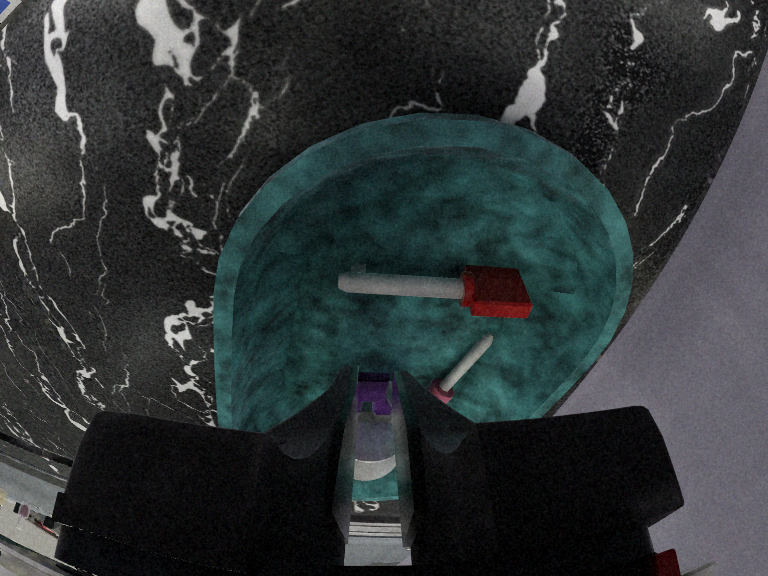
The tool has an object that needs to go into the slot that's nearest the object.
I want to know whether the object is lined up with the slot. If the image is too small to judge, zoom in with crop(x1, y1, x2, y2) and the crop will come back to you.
crop(300, 340, 400, 440)
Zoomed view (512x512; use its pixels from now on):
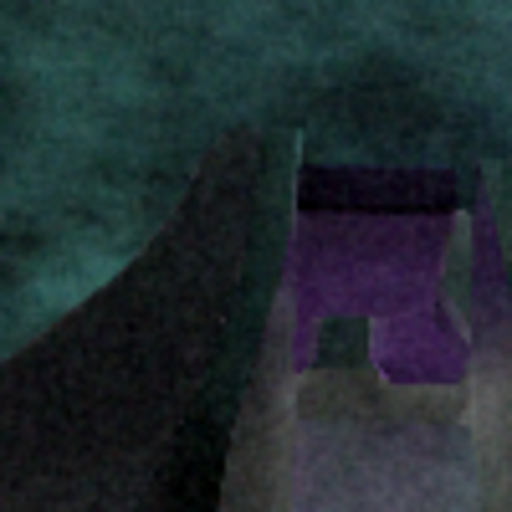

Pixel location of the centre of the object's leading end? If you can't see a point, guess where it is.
[340, 367]

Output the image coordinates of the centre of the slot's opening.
[357, 395]

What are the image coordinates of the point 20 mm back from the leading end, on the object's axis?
[351, 278]

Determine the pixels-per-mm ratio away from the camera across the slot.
10.5

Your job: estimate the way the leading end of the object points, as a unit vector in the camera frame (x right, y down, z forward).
[-0.08, 0.63, 0.77]

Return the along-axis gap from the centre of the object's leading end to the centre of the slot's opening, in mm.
0.5

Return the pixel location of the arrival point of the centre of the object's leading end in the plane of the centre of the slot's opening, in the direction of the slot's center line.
[340, 369]

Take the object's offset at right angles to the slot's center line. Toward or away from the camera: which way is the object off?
Away from the camera

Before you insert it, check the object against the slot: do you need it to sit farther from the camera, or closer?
Closer

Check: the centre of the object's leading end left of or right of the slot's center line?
Left

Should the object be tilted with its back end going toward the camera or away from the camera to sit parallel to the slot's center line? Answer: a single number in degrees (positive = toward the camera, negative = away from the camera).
1

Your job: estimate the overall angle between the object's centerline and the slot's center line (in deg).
1
